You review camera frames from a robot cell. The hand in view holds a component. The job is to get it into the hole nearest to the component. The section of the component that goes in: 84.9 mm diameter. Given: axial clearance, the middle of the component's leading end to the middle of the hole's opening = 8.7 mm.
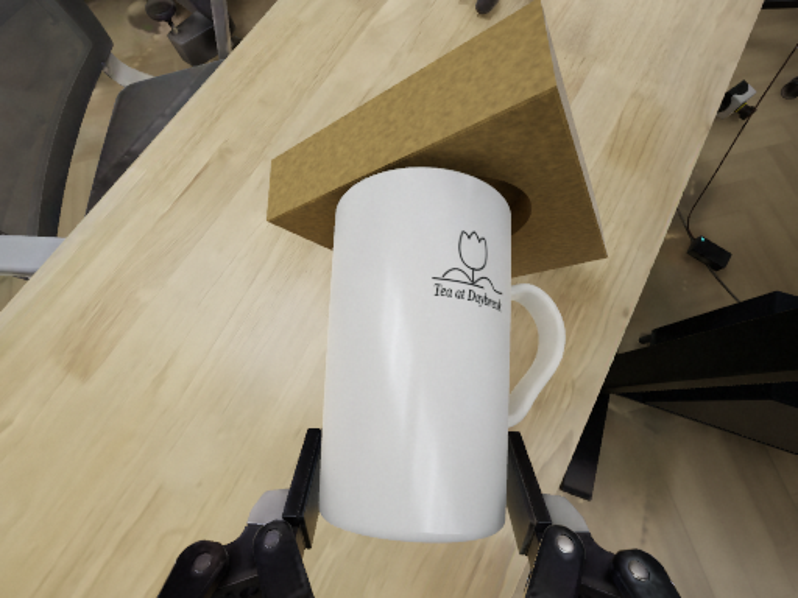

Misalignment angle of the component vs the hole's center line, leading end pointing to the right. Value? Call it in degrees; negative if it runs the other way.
4

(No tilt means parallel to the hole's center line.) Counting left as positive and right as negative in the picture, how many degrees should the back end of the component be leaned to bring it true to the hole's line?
-4°

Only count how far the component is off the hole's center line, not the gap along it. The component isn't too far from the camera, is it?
No, it isn't.

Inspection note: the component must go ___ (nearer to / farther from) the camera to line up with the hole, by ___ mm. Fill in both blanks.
Farther from, 18.5 mm

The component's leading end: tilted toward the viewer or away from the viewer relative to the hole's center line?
Away

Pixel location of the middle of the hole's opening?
[446, 223]

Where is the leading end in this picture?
[422, 224]

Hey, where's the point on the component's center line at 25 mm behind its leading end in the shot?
[420, 269]

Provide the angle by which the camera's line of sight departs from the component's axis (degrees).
58°

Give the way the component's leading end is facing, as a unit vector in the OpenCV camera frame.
[0.05, -0.94, 0.35]

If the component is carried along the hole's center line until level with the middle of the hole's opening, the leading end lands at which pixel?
[421, 209]

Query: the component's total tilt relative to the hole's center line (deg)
7°
